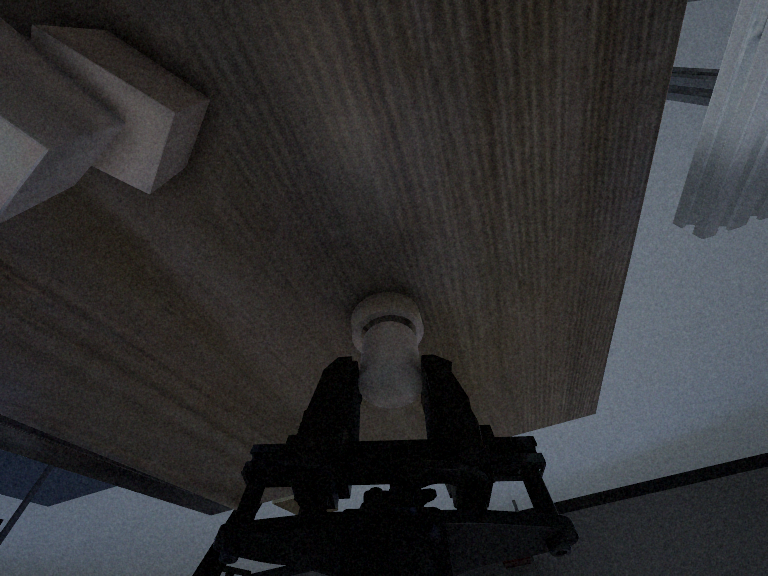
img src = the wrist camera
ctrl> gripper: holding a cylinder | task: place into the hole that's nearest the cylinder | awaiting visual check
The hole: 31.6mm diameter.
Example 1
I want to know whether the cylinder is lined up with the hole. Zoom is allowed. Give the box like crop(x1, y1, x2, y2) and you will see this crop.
crop(300, 260, 460, 420)
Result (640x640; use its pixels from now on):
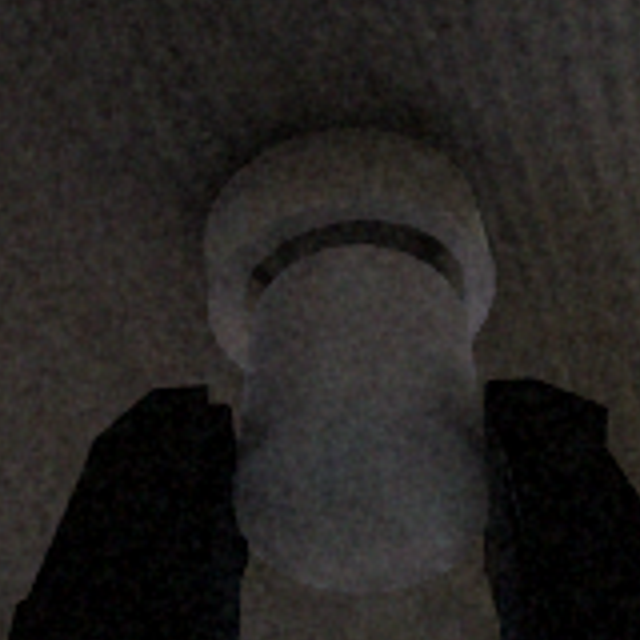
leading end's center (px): [359, 335]
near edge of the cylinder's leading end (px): [346, 244]
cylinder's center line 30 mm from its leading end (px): [362, 503]
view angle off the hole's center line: 48 deg
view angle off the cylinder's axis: 37 deg
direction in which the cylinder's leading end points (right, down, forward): [0.01, -0.45, 0.89]
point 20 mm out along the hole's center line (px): [373, 421]
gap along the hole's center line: 9.7 mm
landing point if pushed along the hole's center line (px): [350, 282]
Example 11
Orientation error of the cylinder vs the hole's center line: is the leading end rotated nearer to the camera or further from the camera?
further
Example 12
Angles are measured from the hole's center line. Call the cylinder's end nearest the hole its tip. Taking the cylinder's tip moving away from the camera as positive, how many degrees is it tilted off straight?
13°
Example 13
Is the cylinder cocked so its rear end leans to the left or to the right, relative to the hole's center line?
left
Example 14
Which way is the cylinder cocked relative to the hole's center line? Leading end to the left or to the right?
right
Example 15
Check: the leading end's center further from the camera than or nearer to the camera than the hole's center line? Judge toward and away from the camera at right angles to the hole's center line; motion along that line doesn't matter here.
nearer
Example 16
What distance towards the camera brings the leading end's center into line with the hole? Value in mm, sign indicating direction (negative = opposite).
-4.6
